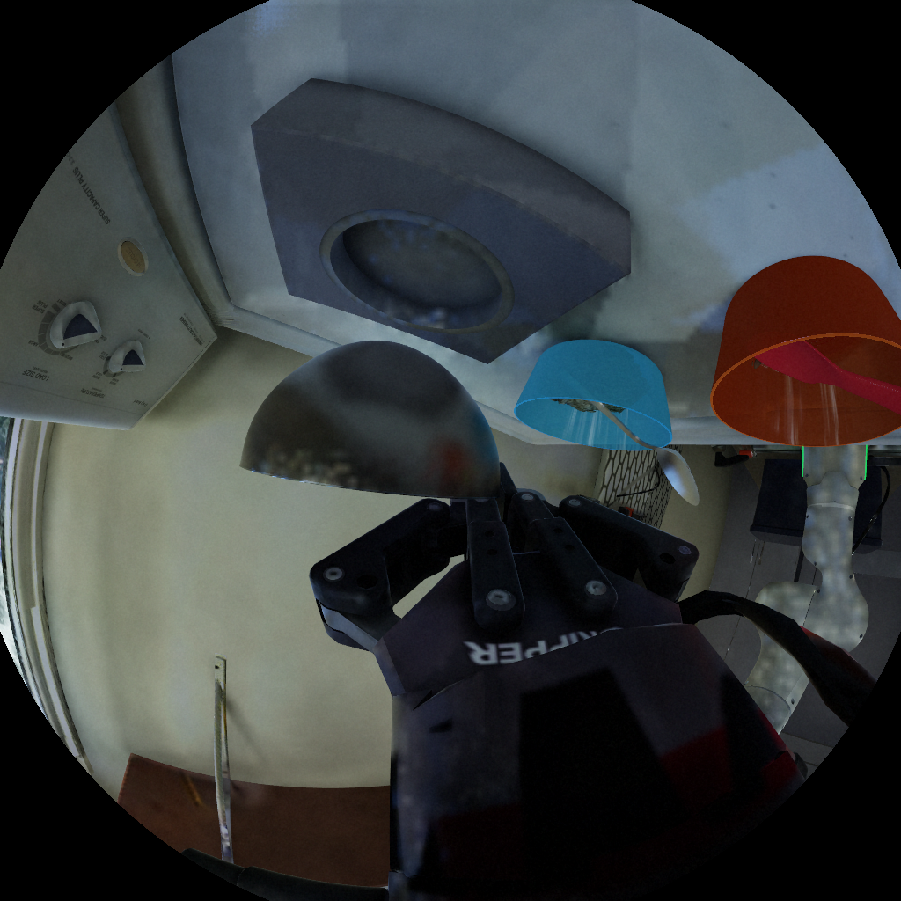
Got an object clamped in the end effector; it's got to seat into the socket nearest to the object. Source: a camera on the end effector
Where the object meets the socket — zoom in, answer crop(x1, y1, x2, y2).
crop(170, 190, 560, 580)
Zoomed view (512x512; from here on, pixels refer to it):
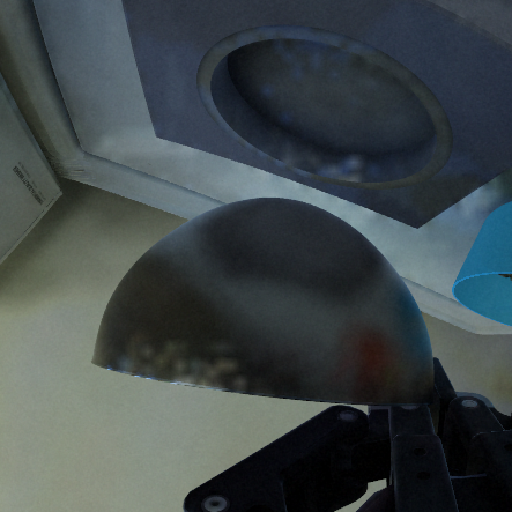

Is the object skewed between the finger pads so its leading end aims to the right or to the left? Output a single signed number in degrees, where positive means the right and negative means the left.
7

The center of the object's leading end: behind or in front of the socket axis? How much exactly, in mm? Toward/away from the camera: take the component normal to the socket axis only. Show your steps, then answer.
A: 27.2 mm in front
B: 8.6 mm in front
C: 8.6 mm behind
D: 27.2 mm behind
Leading end at [287, 214], socket at [319, 122]
Gap along the axis ≈ 25.9 mm
Pushed straight in, it lands at [309, 157]
Its miss has a component of 36.2 px away from the viewer
Scale that way ≈ 1.33 px/mm
Offset = 36.2 / 1.33 = 27.2 mm
So: D

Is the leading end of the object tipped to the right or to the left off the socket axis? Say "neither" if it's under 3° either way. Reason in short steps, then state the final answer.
Leading end at [287, 214]
50 mm back along its center line: [266, 346]
If it were straight, that would be at [244, 341]
The difference has a component of 22.4 px to the right
At about 2.77 px/mm, that's 22.4 / 2.77 = 8.1 mm
Its tail end leans asin(8.1 / 50) = 9° that way, so its leading end points to the left
So: Left

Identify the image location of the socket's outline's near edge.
[350, 51]

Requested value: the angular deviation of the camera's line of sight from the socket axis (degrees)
58

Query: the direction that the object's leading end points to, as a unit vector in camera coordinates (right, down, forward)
[0.12, -0.99, 0.07]

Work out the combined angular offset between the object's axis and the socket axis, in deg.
9
